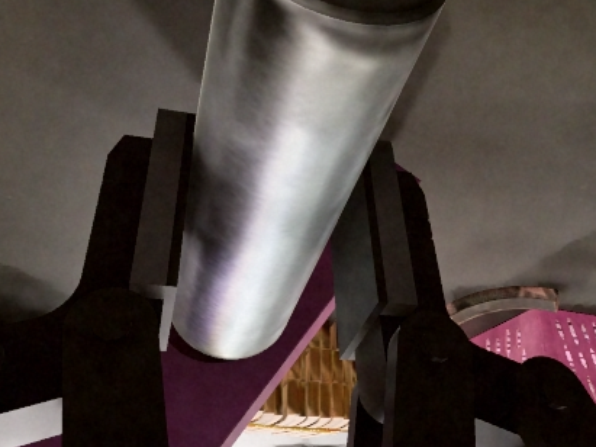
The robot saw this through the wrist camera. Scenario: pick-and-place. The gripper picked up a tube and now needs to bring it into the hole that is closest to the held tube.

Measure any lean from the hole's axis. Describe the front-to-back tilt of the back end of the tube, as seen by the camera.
Leaning away from the camera
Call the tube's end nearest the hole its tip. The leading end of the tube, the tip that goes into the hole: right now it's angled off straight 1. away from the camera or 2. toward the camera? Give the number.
2
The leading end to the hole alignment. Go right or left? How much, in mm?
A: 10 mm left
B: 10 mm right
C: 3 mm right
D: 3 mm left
D
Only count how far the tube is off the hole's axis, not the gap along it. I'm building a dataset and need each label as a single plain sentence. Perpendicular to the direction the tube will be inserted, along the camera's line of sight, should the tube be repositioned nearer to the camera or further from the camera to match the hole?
It should be repositioned further from the camera.
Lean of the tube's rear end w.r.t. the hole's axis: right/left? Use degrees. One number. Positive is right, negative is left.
3
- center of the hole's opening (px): [216, 304]
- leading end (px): [229, 303]
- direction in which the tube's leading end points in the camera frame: [-0.26, 0.59, 0.76]
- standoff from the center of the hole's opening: 19 mm
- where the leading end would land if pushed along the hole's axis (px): [224, 328]
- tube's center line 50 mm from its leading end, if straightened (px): [250, 206]
